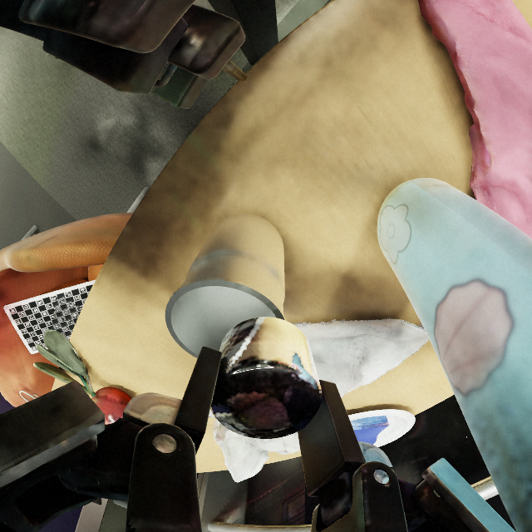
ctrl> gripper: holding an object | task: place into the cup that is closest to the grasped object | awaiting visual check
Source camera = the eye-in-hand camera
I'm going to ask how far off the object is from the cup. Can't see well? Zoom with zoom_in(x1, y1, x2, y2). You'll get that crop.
zoom_in(80, 232, 380, 532)
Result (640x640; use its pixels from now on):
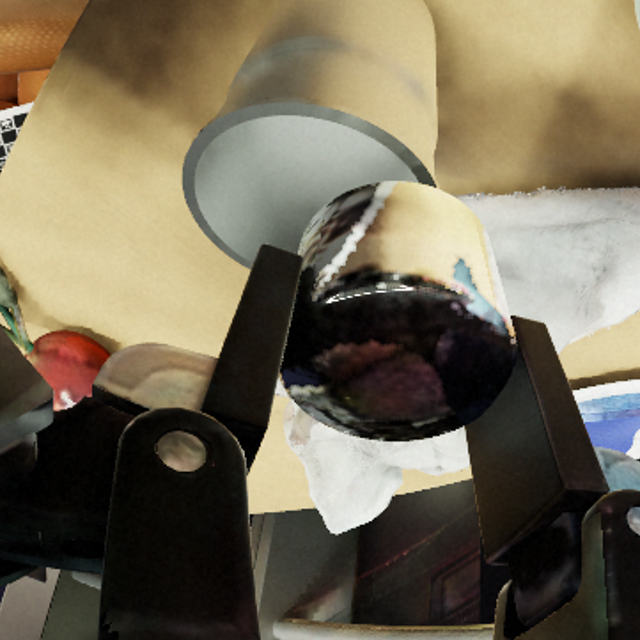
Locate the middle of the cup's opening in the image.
x=308, y=210
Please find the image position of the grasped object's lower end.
x=395, y=264
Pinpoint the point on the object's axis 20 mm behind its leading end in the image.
x=394, y=332
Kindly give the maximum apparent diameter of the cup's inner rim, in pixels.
237
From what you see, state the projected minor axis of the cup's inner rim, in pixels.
161
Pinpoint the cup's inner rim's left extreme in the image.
x=194, y=186
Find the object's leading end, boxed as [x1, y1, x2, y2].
[299, 179, 492, 335]
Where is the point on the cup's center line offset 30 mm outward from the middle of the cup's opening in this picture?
x=279, y=326
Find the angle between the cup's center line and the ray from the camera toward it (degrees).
48
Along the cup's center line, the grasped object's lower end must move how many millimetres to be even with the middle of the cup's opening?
14.0 mm
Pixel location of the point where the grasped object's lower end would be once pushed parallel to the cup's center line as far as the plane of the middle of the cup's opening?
x=400, y=213
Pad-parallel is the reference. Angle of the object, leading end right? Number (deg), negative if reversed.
1
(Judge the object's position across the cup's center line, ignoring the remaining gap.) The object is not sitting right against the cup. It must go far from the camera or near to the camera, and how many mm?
Far from the camera, by 4.0 mm.
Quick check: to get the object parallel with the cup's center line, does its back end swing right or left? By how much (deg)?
1° left
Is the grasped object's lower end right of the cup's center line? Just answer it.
Yes
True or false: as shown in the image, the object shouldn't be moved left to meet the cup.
False
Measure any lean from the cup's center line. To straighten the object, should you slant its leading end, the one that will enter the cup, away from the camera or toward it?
toward
